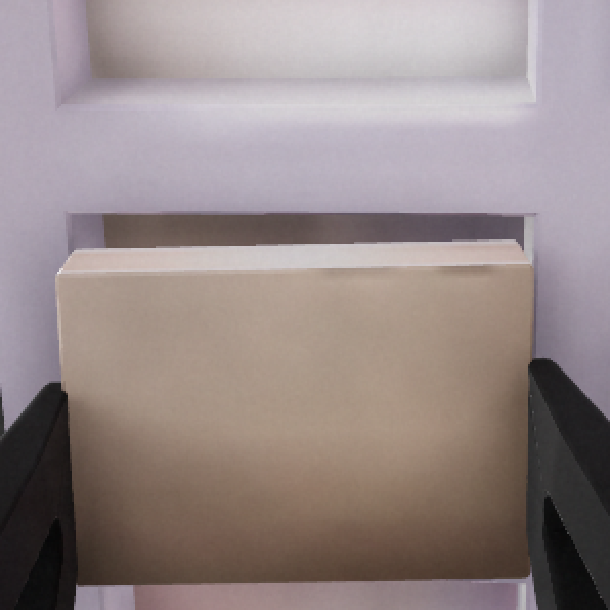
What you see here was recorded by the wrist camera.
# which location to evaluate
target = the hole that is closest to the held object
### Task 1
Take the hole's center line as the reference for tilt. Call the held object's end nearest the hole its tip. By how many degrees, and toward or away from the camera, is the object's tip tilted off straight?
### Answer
6.8 degrees, away from the camera.
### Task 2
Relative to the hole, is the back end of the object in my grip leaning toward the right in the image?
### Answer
Yes
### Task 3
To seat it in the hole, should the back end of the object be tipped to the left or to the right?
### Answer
left
